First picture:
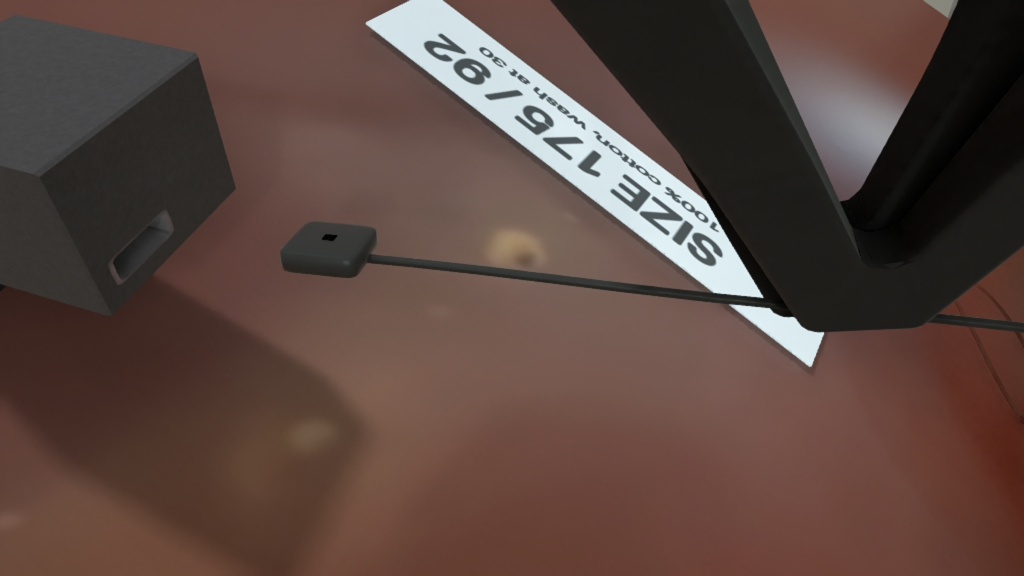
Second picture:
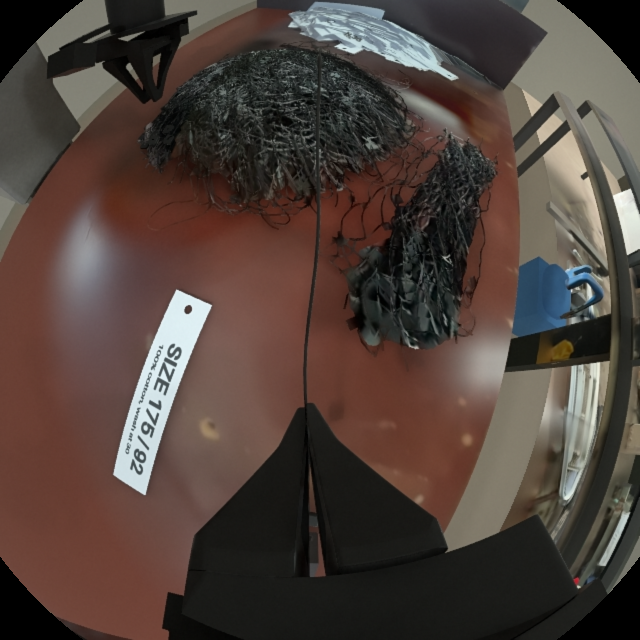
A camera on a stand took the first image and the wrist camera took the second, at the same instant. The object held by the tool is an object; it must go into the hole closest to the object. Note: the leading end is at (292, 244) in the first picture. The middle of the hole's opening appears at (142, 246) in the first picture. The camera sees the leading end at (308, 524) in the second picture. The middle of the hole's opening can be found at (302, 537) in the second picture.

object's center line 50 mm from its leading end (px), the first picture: (653, 285)
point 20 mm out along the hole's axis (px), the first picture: (255, 277)
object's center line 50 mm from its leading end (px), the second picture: (308, 462)
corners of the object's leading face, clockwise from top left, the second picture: (300, 519), (318, 523), (317, 528), (298, 524)
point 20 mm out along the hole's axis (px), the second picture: (306, 520)
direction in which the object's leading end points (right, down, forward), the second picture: [-0.02, 0.98, 0.21]
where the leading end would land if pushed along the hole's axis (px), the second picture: (302, 549)
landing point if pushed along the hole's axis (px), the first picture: (119, 199)
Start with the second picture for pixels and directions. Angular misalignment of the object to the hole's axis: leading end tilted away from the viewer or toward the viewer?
away
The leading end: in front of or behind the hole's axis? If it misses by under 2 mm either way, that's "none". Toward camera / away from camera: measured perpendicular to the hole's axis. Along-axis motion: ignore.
in front
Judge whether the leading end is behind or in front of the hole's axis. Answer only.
in front
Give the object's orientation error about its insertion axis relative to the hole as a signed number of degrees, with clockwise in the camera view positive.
15.0°
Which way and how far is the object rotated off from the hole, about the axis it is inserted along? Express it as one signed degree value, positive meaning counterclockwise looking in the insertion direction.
-15.0°
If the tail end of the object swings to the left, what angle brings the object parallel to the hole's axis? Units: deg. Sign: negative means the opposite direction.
-7.1
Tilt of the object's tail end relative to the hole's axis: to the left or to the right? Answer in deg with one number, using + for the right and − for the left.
-7.1
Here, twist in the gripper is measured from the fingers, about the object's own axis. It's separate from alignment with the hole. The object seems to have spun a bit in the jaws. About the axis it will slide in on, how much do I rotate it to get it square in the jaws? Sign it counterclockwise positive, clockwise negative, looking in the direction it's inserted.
17.9°
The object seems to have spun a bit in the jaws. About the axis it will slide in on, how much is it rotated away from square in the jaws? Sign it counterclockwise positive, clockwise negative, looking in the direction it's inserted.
-17.9°
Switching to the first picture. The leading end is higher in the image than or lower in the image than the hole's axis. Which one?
higher
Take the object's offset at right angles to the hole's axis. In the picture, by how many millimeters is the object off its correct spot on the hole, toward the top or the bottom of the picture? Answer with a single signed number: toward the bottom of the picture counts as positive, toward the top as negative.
-6 mm
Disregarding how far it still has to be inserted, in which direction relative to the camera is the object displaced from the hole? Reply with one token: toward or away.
toward
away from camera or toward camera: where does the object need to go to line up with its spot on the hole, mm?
away from camera, 8 mm
